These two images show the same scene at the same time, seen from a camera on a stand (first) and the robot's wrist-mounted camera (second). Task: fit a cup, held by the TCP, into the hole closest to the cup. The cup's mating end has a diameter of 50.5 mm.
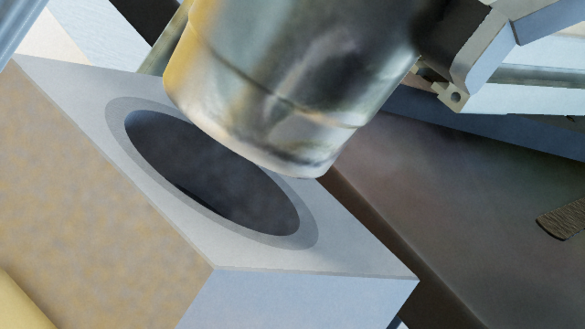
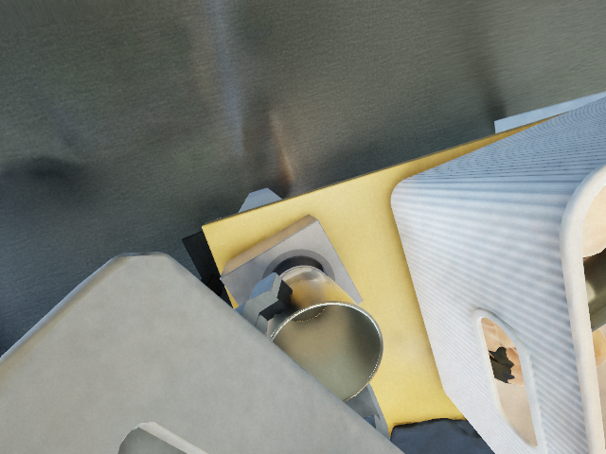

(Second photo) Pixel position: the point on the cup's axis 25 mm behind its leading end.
(307, 310)
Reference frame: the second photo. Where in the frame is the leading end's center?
(301, 293)
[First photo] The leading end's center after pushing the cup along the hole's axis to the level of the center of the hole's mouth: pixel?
(213, 171)
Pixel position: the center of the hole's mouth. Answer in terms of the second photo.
(299, 285)
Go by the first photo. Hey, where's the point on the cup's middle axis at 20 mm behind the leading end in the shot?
(281, 62)
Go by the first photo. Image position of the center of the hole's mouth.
(212, 171)
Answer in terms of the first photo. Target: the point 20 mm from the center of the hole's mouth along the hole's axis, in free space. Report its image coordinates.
(254, 108)
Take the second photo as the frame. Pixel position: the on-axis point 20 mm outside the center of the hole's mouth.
(303, 296)
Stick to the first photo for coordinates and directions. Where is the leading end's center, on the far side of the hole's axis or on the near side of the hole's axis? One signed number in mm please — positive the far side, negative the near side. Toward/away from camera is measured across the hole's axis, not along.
+0.5
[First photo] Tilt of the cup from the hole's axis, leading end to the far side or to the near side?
Near side
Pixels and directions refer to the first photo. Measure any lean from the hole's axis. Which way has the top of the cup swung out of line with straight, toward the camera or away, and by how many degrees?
Away from the camera, 2°
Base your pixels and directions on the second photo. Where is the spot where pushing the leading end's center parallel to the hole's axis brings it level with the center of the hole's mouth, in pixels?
(298, 286)
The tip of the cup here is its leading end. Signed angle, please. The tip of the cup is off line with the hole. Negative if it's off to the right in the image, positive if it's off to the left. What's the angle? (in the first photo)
-2°
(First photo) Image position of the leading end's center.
(241, 128)
